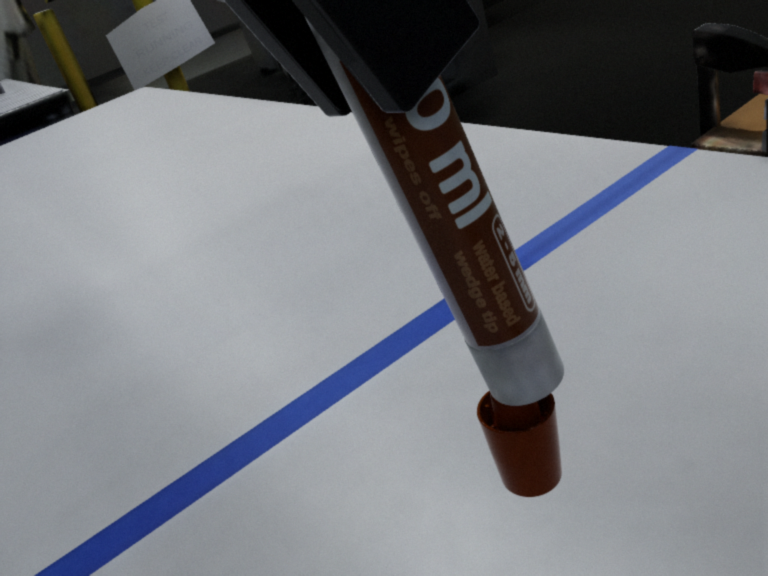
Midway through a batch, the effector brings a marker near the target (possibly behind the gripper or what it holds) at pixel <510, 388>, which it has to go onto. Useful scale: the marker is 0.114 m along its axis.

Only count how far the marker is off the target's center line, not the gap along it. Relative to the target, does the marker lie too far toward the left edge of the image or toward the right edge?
It lies too far toward the right edge.
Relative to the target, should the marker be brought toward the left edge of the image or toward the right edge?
It should be brought toward the left edge.
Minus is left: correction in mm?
-4.0 mm
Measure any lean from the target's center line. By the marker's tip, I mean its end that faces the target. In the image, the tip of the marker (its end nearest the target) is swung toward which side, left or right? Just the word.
right
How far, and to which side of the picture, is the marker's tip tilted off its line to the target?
9° to the right
